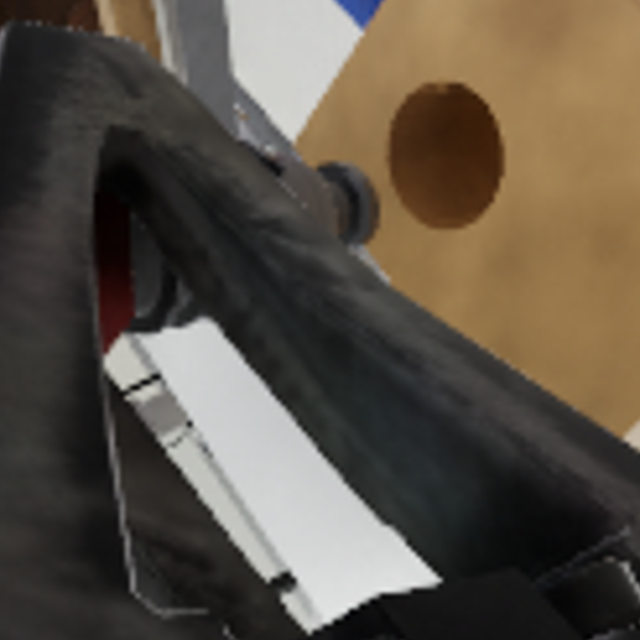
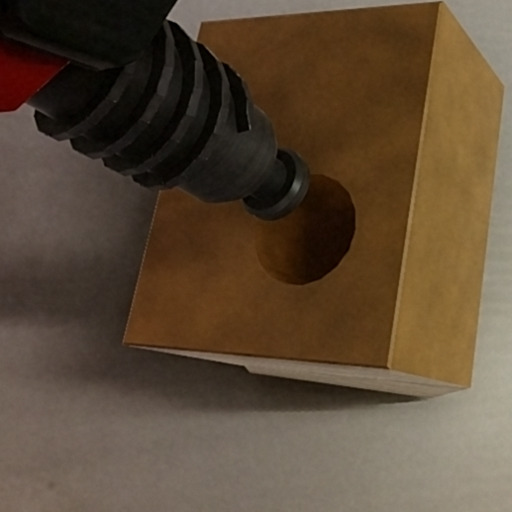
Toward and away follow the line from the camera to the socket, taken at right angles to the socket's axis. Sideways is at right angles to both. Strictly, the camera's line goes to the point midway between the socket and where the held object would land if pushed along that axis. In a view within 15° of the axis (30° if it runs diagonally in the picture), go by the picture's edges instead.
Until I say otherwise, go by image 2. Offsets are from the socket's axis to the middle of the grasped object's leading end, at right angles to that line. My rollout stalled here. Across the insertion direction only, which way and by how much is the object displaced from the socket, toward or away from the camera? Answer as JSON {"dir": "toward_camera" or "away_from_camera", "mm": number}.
{"dir": "toward_camera", "mm": 5}
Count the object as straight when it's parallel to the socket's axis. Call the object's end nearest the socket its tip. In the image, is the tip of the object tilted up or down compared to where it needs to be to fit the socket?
down
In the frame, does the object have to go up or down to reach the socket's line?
It has to go down in the frame.
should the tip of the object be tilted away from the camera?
yes
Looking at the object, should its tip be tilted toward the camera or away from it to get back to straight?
away
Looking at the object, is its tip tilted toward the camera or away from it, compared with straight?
toward
